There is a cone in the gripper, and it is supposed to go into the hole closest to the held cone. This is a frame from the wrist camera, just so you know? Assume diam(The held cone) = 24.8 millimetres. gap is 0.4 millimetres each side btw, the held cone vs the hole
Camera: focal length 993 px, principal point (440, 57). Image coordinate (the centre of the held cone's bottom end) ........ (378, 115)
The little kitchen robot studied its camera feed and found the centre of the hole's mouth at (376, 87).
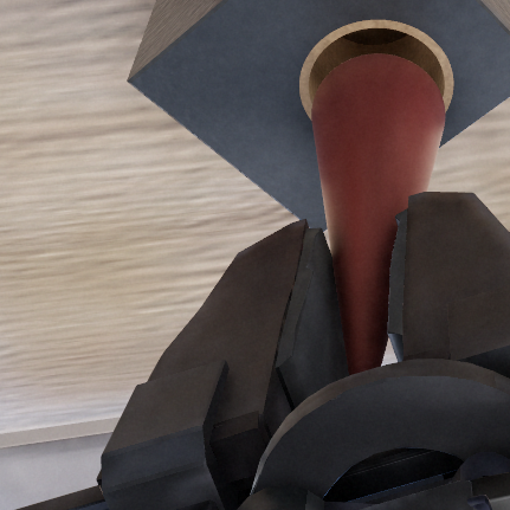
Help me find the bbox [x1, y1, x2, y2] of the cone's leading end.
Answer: [312, 52, 445, 174]
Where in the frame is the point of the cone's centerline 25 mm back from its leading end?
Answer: (375, 177)
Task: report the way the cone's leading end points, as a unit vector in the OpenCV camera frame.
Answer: [-0.03, -0.35, 0.94]
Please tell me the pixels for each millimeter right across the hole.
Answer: 5.3
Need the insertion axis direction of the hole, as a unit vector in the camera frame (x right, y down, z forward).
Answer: [-0.08, -0.51, 0.85]
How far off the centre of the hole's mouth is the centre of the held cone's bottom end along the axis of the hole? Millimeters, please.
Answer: 5.0 mm
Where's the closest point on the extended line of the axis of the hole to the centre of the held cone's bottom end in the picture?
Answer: (377, 101)
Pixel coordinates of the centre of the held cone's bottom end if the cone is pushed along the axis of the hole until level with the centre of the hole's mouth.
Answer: (378, 100)
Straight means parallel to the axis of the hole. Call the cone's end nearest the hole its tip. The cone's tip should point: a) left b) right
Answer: a
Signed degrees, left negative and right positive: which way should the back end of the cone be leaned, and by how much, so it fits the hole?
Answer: +2°
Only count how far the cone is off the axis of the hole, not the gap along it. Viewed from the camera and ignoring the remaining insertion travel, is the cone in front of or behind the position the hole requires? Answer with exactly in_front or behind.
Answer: behind
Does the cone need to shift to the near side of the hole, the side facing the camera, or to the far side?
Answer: near
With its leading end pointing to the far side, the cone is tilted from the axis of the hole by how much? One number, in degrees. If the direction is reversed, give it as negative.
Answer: 11
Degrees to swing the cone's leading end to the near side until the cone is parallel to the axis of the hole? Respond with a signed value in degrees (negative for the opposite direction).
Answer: 11
